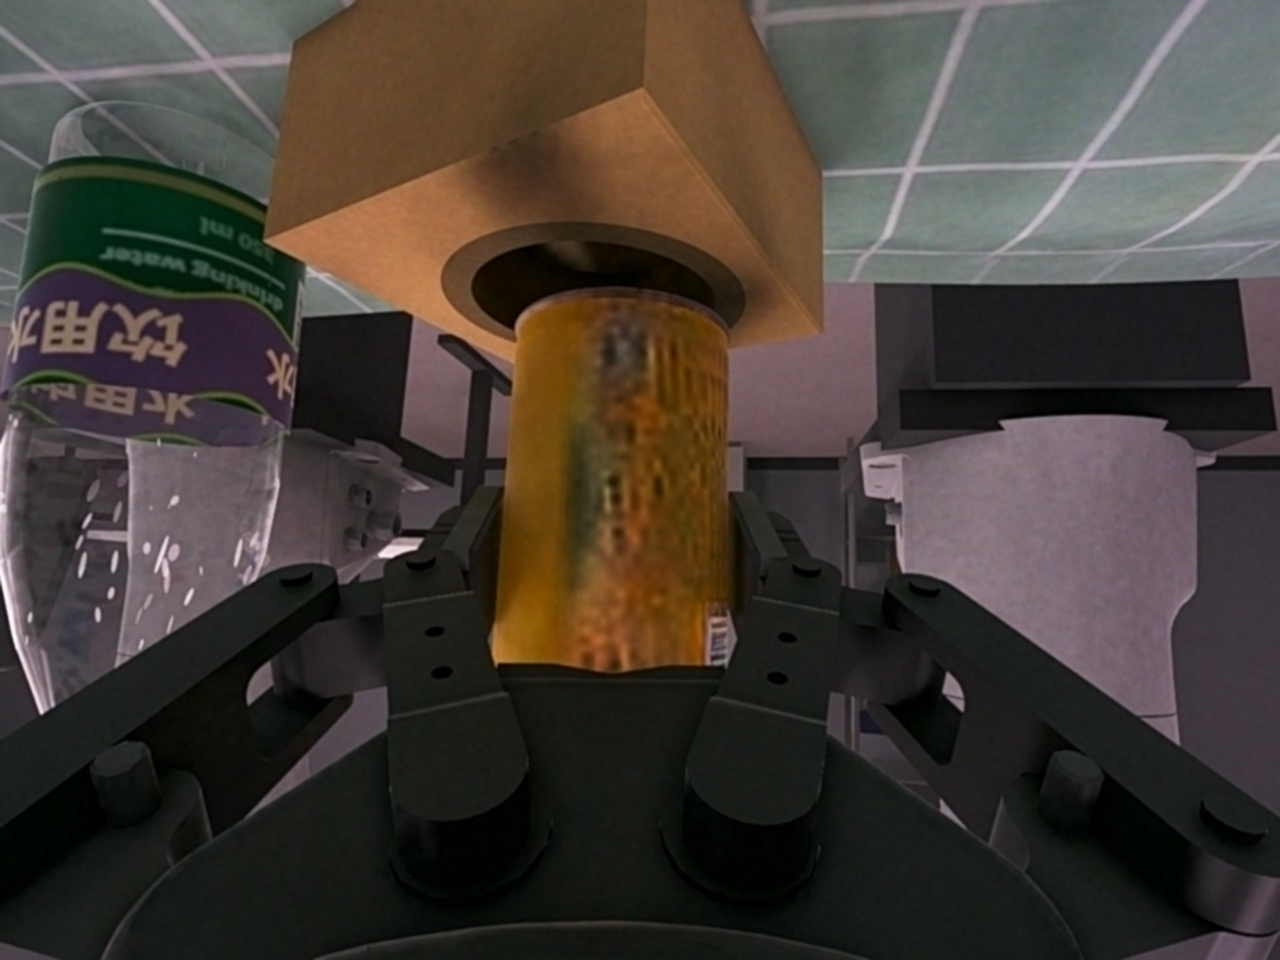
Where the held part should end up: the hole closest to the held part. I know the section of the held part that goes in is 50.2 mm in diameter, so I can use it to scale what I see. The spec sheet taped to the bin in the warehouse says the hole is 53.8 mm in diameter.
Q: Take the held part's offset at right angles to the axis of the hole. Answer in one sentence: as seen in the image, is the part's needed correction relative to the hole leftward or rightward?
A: Its needed correction is leftward.
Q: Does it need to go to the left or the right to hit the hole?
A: left
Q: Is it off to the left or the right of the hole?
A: right
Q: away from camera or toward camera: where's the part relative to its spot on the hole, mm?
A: away from camera, 9.0 mm
